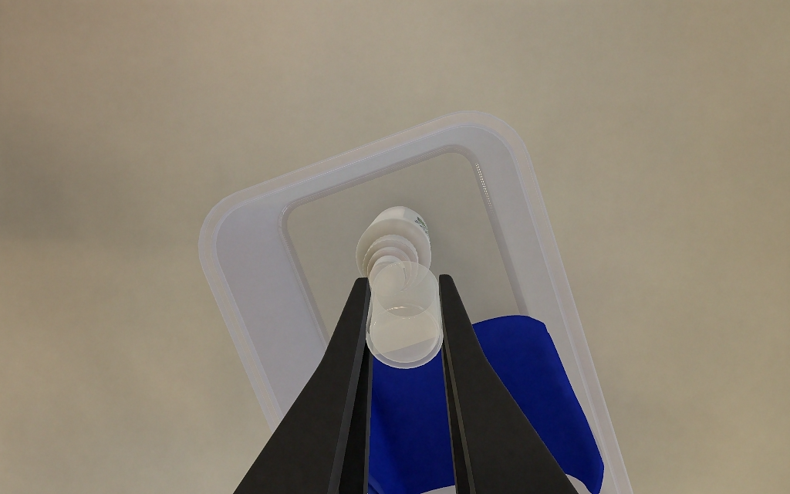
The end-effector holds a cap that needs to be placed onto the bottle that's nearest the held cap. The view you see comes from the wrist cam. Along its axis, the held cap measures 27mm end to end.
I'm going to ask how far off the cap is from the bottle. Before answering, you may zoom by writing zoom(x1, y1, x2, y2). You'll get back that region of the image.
zoom(310, 190, 480, 360)
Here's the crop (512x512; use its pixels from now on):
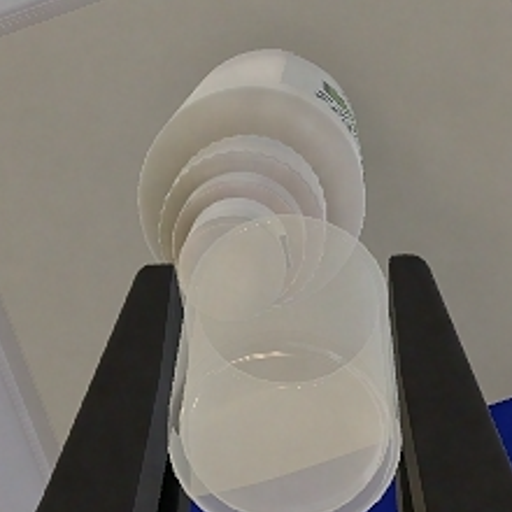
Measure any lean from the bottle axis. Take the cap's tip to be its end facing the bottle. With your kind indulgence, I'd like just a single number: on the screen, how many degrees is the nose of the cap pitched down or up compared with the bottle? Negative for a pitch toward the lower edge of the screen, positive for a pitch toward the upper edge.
+13.9°
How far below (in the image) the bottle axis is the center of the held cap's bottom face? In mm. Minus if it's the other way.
-2.5
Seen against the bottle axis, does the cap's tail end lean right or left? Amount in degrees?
0.9 degrees right
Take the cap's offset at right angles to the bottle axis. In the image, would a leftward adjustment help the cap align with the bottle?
Yes
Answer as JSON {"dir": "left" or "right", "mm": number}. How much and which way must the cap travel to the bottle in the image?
{"dir": "left", "mm": 7.7}
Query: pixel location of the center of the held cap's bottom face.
(287, 303)
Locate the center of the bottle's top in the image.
(231, 271)
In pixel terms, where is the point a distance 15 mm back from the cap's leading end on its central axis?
(285, 378)
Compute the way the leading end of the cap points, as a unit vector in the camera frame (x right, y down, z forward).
[0.03, -0.40, 0.92]
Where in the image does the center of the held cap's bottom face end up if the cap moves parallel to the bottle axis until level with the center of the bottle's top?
(293, 251)
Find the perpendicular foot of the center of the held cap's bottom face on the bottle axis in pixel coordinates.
(215, 325)
